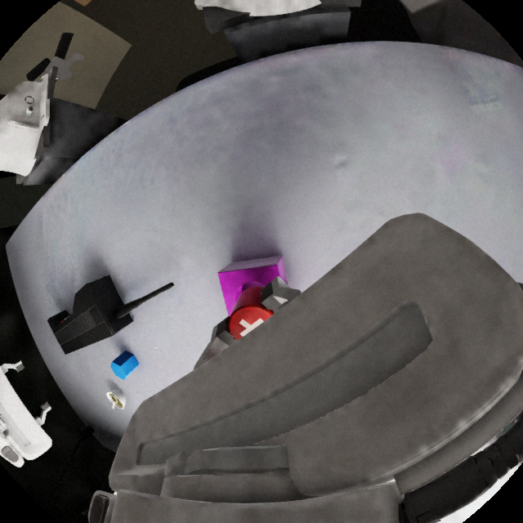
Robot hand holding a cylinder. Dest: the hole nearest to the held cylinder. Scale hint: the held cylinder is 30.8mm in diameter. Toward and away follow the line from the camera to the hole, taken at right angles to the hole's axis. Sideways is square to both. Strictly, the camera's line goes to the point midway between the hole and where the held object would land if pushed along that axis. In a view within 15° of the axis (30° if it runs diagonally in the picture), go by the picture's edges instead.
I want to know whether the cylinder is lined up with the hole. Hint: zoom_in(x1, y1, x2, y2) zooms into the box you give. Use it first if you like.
zoom_in(200, 250, 300, 350)
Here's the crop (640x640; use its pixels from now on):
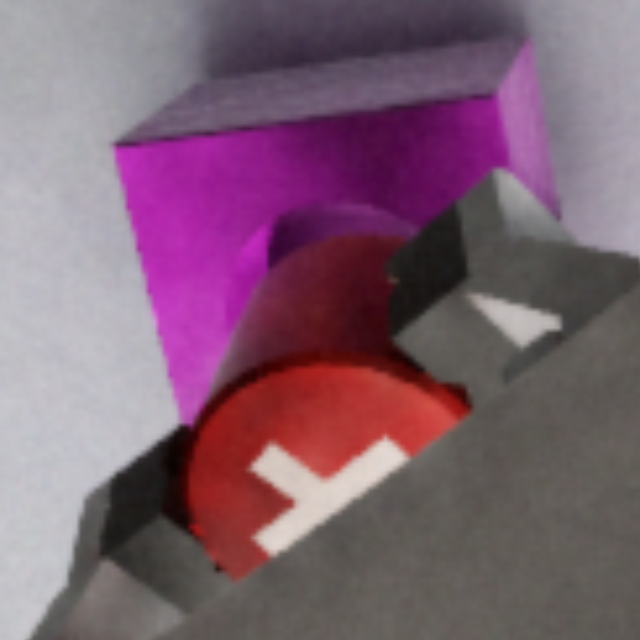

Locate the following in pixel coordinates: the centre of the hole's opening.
(347, 323)

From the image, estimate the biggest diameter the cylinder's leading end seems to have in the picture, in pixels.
272 px

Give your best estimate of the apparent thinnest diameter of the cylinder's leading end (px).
240 px

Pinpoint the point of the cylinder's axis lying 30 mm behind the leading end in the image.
(339, 495)

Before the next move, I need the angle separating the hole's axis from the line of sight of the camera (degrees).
27°

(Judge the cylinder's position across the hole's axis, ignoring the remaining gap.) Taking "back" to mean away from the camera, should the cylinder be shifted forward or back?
back

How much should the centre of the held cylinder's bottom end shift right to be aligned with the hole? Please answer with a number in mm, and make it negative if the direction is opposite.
-4.4

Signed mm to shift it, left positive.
4.4 mm

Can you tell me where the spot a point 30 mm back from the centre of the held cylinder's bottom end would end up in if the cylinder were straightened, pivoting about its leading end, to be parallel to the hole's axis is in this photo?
(302, 484)

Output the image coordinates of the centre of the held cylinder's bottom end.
(371, 356)

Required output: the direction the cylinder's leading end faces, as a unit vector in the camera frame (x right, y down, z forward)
[0.09, -0.26, 0.96]

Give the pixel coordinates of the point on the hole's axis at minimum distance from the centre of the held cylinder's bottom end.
(320, 367)

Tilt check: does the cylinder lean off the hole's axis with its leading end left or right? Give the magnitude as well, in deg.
left, 7°
